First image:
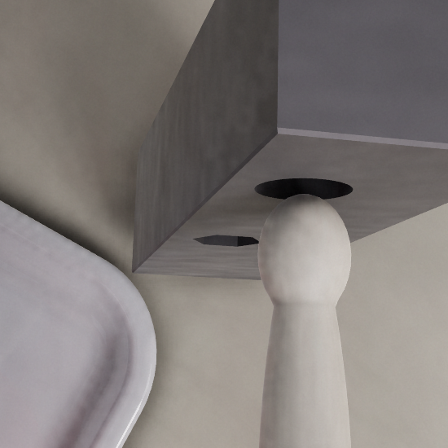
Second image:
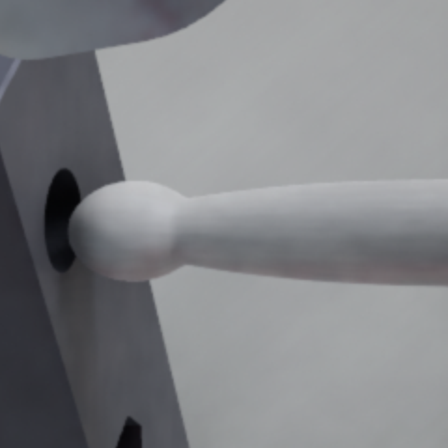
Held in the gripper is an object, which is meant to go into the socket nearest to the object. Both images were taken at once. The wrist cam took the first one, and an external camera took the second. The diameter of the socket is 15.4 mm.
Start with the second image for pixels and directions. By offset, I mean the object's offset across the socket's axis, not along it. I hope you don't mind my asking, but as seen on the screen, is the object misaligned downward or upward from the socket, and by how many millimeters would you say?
Downward, 1.5 mm
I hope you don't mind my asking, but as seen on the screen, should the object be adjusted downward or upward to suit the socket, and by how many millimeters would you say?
Upward, 1.5 mm
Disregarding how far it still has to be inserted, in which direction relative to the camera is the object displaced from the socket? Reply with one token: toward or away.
away
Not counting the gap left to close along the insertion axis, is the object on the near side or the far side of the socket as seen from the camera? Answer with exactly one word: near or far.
far
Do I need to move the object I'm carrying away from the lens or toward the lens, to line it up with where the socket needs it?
I need to move it toward the lens.
